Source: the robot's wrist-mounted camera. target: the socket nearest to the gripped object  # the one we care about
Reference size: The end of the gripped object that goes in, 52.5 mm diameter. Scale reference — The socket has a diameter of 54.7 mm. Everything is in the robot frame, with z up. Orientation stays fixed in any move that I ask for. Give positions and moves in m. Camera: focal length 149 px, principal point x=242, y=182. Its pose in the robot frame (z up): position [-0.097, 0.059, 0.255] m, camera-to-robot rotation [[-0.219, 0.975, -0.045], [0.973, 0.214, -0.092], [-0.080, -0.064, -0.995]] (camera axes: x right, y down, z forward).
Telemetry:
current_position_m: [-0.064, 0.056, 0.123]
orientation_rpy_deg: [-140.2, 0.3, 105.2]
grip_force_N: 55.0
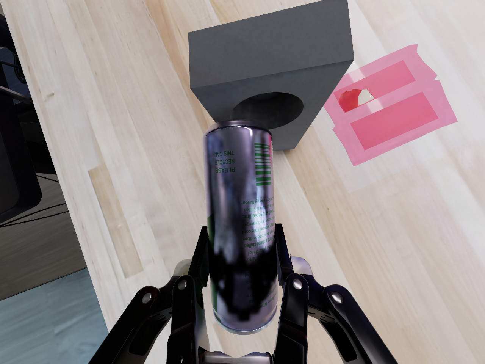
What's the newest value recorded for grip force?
55.0 N

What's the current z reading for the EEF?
0.123 m
